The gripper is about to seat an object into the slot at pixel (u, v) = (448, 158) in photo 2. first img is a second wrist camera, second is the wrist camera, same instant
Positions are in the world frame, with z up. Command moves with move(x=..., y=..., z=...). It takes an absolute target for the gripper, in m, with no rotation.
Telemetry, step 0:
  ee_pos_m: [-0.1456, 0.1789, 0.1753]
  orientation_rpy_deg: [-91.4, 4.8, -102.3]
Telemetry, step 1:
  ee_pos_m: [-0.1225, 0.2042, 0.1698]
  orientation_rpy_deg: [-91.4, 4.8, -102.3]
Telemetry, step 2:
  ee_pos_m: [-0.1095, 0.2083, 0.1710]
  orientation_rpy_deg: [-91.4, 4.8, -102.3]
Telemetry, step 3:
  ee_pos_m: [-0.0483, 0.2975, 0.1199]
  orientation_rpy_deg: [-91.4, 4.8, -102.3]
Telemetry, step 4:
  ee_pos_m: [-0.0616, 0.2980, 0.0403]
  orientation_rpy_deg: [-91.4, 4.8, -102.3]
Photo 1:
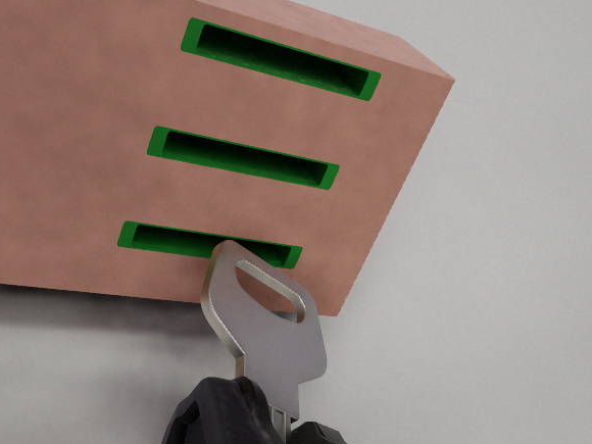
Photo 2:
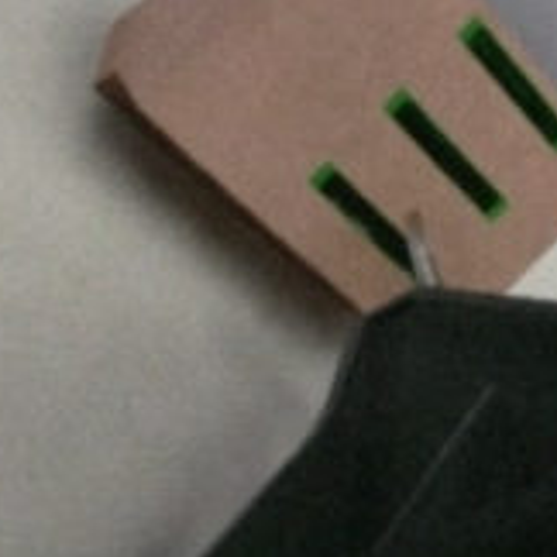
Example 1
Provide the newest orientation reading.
[-91.4, 4.8, -102.3]
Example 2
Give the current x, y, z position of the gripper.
[-0.0616, 0.2980, 0.0403]
